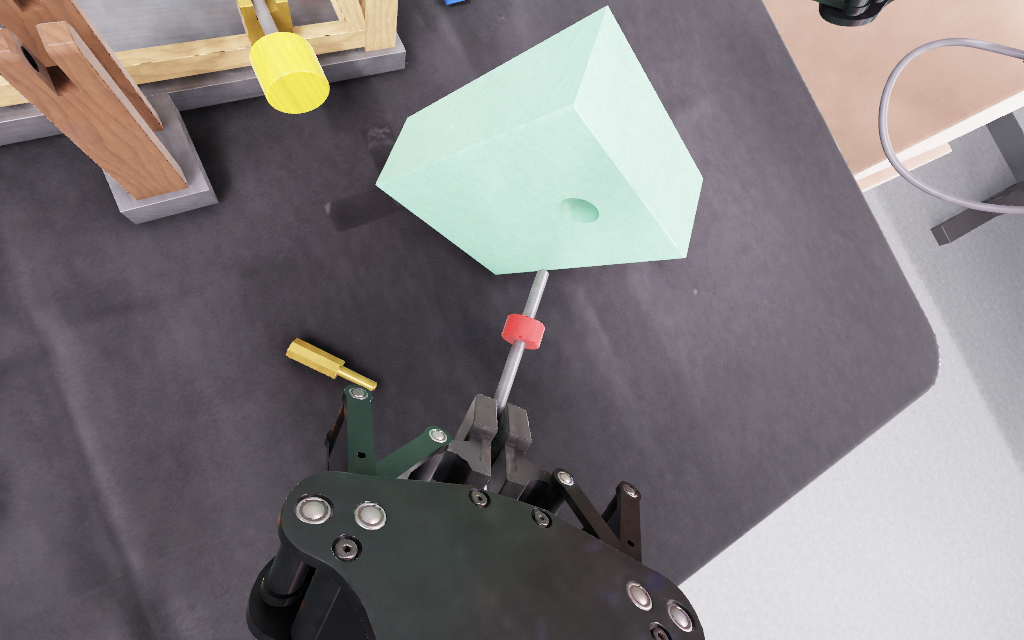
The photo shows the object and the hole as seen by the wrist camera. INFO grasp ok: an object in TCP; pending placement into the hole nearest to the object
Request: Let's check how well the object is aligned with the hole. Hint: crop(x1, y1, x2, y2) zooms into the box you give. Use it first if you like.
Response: crop(450, 140, 750, 440)
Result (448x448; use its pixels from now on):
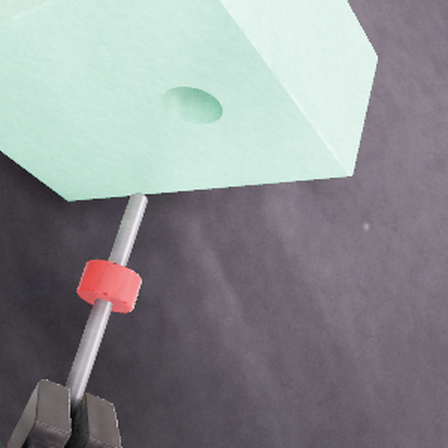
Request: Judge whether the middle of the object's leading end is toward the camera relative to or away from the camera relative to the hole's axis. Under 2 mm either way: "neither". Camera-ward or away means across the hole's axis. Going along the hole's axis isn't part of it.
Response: Toward
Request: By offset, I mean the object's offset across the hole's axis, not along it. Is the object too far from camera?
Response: No
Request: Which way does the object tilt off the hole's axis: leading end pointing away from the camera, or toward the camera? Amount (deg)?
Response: Toward, 1 degree
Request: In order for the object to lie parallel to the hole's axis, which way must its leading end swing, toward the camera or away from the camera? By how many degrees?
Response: Away, 1 degree
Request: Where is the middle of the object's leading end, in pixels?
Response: (140, 195)
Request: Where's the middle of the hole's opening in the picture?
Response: (192, 106)
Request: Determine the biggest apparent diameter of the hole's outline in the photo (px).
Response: 63 px
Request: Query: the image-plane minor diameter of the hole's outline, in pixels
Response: 35 px
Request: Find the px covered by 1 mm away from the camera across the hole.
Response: 2.1
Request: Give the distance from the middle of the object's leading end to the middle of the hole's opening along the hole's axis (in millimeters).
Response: 32 mm
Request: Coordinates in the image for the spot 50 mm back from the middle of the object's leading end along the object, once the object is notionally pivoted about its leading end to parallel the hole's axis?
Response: (78, 387)
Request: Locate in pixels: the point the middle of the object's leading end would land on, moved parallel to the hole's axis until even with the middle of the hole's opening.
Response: (174, 89)
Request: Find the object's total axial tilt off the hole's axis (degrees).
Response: 1 degree
